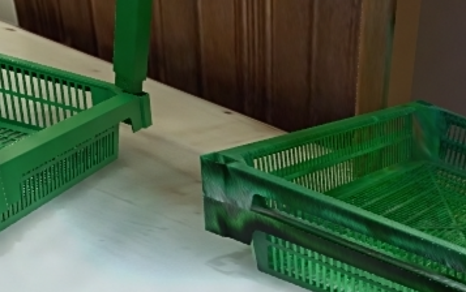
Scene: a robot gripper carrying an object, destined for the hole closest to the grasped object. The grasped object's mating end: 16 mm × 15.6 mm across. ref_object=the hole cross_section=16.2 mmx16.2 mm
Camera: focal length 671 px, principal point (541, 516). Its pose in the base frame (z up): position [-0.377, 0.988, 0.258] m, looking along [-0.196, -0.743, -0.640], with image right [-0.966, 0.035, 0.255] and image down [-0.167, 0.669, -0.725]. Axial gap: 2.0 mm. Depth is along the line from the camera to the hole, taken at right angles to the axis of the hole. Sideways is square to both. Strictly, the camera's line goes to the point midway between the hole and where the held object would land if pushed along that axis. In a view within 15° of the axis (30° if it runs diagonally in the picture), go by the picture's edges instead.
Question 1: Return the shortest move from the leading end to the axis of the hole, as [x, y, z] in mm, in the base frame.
[-4.4, -2.1, 0.0]
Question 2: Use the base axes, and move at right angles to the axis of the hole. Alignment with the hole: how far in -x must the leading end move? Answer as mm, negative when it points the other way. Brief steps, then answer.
Move right ≈ 4.9 mm, along [-0.92, -0.39, 0.00]
Move away from the camera ≈ 0.2 mm, along [0.39, -0.92, 0.00]
x: 4.9 × -0.92 + 0.2 × 0.39 = -4.4 mm
=> 4.4
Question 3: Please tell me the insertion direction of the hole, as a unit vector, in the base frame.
[0.00, 0.00, -1.00]
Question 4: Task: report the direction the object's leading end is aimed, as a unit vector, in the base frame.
[0.19, 0.00, -0.98]
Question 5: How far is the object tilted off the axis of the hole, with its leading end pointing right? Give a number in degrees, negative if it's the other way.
-10
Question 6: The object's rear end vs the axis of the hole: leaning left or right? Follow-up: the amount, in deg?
right, 10 deg
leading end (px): (128, 88)
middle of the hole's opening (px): (134, 92)
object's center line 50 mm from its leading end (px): (132, 26)
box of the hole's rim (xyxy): [121, 87, 147, 96]
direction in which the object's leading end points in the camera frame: [-0.43, 0.68, 0.59]
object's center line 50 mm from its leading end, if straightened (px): (119, 22)
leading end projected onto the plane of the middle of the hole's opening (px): (128, 91)
